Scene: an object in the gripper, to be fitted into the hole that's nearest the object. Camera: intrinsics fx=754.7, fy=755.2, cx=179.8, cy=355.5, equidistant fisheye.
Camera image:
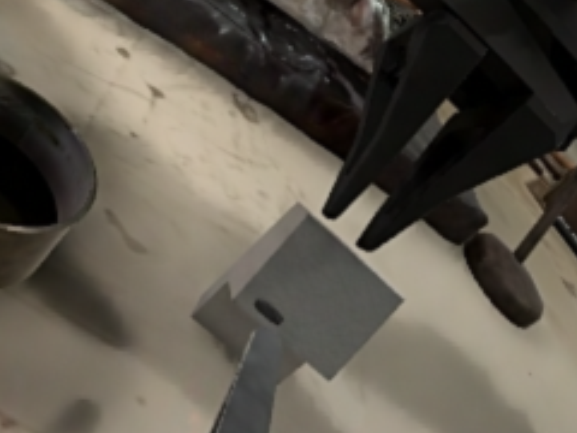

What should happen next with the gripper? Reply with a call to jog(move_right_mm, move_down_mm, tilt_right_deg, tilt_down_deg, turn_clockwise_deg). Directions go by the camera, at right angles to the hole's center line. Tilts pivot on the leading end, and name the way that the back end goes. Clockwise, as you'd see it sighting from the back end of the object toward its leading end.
jog(2.5, 0.5, 11, -7, 0)
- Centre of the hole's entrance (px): (268, 311)
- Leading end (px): (269, 335)
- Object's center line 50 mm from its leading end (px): (247, 410)
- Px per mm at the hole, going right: 2.7
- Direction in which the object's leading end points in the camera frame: [0.22, -0.41, 0.88]
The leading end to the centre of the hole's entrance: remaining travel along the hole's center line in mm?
Hard to tell at this size: about 22 to 51 mm. A closer look would settle it.
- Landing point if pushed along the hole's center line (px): (262, 310)
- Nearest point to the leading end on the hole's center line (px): (277, 337)
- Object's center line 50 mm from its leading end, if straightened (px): (284, 389)
